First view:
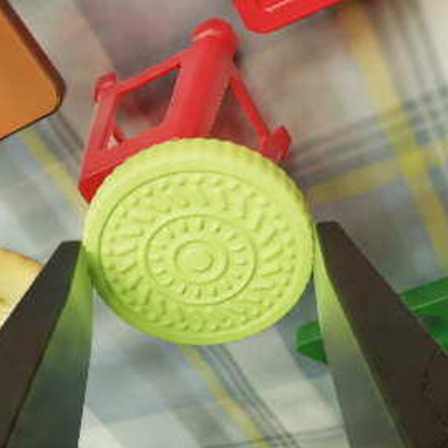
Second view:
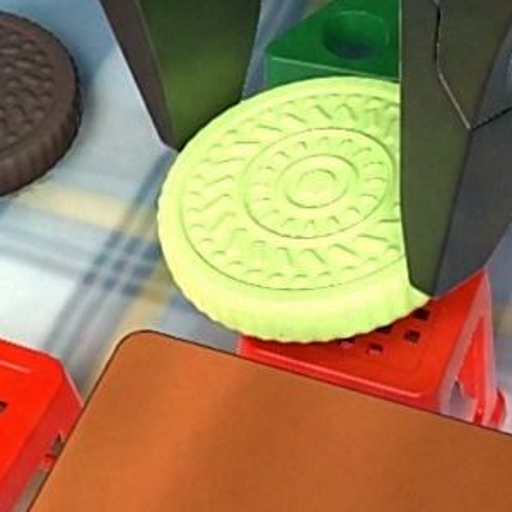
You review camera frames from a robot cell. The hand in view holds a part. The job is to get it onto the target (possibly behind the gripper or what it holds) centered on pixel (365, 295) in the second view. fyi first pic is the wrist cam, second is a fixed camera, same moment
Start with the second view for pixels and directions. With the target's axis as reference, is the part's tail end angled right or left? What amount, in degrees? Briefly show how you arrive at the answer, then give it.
Leading end at (325, 221)
10 mm back along its center line: (313, 168)
If it were straight, that would be at (326, 170)
The difference has a component of 13.1 px left
At about 7.56 px/mm, that's 13.1 / 7.56 = 1.7 mm
Its tail end leans asin(1.7 / 10) = 10° that way, so its leading end points right
So: left, 10°

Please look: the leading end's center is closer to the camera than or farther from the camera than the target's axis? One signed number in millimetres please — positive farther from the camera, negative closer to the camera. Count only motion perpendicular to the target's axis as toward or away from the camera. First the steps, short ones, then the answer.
The second view: leading end at (325, 221), target at (365, 295)
The first view: leading end at (198, 239), target at (161, 211)
Let g be the gap along the axis, d the offset away from the second view's camera, and s the offset to the right in the second view
s ≈ -5.9 mm
In the second view it looks 9.9 mm out along the axis: 0.64 g + 0.77 d + 0.02 s = 9.9
In the first view it looks 8.7 mm across the axis (right is positive): 0.9 d - 0.44 s = 8.7
Solving: g = 7.5 mm, d = 6.8 mm
So: 6.8

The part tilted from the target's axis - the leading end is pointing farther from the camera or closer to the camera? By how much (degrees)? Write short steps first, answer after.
Leading end at (325, 221)
10 mm back along its center line: (313, 168)
If it were straight, that would be at (326, 170)
The difference has a component of 2.3 px farther from the camera
At about 5.45 px/mm, that's 2.3 / 5.45 = 0.4 mm
Its tail end leans asin(0.4 / 10) = 2° that way, so its leading end points closer to the camera
So: closer, 2°

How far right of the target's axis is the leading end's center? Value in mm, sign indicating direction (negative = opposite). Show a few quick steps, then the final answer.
Leading end at (325, 221), target at (365, 295)
Gap along the axis ≈ 7.5 mm
Pushed straight on, it lands at (324, 257)
Its miss has a component of 42.5 px left
Scale that way ≈ 7.21 px/mm
Offset = 42.5 / 7.21 = 5.9 mm
So: -5.9
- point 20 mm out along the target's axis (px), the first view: (140, 276)
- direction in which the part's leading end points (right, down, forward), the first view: [0.06, -0.58, 0.82]
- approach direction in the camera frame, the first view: [0.20, -0.65, 0.74]
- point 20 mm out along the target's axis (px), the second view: (370, 196)
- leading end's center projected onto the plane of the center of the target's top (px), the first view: (204, 216)

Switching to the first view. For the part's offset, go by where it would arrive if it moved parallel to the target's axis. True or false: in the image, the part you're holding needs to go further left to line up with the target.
True

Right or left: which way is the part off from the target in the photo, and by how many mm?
Right, 8.8 mm
